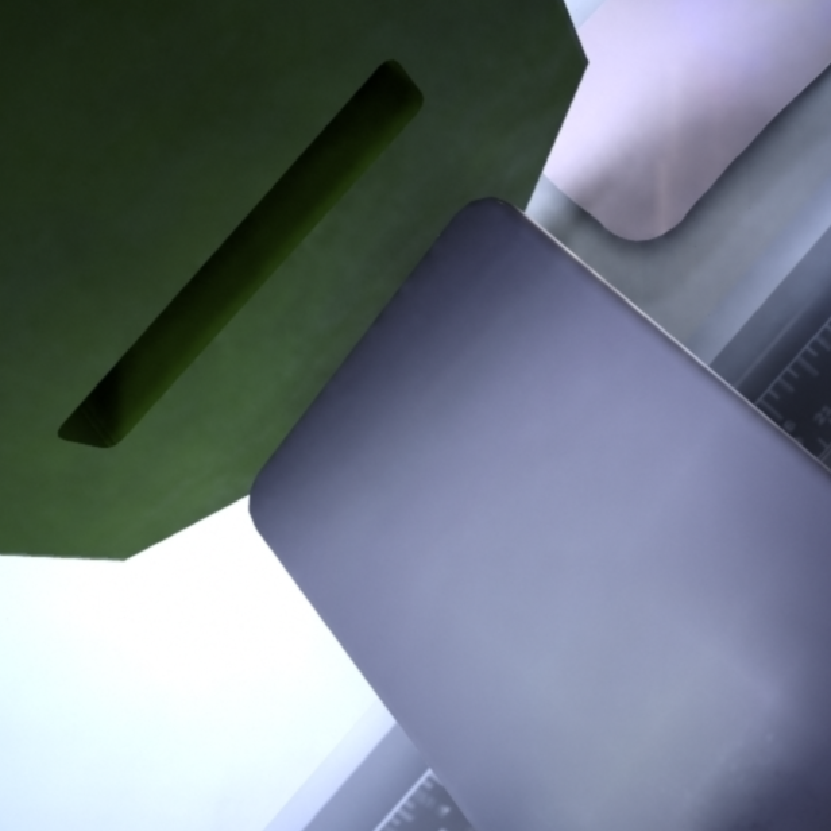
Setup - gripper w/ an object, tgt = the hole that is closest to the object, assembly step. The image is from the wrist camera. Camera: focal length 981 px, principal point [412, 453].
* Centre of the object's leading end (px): [366, 355]
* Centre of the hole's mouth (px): [239, 269]
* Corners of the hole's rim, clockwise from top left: [391, 52], [428, 101], [112, 450], [50, 437]
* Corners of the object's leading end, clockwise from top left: [465, 192], [498, 216], [282, 494], [240, 488]
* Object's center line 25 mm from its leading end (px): [443, 439]
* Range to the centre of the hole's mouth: 16.6 cm
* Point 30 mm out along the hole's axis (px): [349, 393]
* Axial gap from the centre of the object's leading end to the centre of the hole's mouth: 9.9 mm
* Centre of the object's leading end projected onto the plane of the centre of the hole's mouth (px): [336, 322]
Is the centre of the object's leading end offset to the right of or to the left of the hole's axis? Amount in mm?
Right, 6.4 mm
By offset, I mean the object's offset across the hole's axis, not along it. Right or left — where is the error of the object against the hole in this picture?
Right
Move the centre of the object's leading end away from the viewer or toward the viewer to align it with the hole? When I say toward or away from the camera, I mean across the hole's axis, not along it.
Toward
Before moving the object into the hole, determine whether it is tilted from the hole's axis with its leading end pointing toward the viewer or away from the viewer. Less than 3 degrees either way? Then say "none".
Away
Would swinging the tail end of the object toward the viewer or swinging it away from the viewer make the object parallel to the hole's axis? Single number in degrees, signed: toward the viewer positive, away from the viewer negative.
-9
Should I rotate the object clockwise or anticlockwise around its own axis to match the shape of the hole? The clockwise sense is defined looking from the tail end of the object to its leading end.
Clockwise
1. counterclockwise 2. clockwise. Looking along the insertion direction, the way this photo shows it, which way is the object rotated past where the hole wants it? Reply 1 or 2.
1
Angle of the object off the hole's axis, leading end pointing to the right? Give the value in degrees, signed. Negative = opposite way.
0
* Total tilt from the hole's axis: 9 degrees
